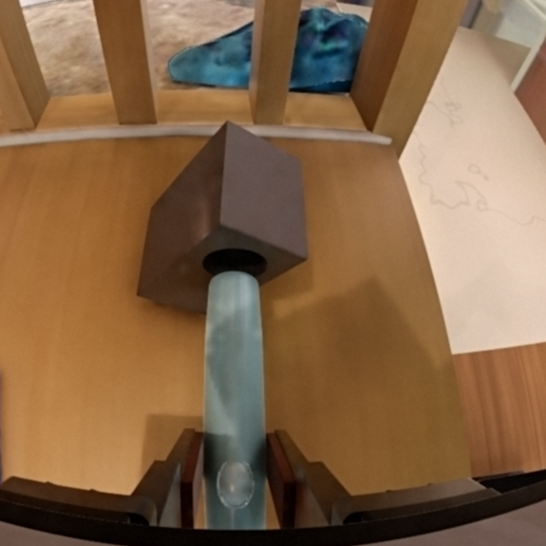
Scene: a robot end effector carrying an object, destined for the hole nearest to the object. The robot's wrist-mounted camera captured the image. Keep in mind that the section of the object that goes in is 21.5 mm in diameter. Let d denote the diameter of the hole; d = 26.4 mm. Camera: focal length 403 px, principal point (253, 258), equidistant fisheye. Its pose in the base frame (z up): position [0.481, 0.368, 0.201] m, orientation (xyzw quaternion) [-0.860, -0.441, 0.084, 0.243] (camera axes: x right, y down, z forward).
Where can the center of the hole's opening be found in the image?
(234, 265)

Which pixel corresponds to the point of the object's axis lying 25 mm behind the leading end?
(233, 338)

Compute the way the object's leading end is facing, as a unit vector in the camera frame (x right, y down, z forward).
[-0.02, -0.87, 0.49]

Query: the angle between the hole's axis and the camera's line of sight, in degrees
62

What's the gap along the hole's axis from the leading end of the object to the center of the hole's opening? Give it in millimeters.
5.0 mm

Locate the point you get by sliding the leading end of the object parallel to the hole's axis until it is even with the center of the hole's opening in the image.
(234, 268)

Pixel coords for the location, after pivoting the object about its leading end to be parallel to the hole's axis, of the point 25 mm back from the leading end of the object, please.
(231, 338)

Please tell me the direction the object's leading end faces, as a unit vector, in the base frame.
[-0.81, 0.58, 0.00]

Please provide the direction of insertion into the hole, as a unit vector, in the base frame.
[-0.80, 0.61, 0.00]

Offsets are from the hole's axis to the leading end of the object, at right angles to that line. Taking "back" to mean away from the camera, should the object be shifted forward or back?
forward

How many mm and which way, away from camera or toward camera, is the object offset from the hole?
3.1 mm away from the camera.

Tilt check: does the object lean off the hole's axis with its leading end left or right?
Left

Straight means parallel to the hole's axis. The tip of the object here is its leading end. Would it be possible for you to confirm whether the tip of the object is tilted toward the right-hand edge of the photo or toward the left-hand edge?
It is tilted toward the left-hand edge.

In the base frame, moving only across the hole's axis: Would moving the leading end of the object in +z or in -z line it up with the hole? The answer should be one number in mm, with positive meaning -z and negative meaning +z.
-3.1

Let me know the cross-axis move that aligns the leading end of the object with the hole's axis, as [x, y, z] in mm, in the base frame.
[0.1, 0.1, 3.1]

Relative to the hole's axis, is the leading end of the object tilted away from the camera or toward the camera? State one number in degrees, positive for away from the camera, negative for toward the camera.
0
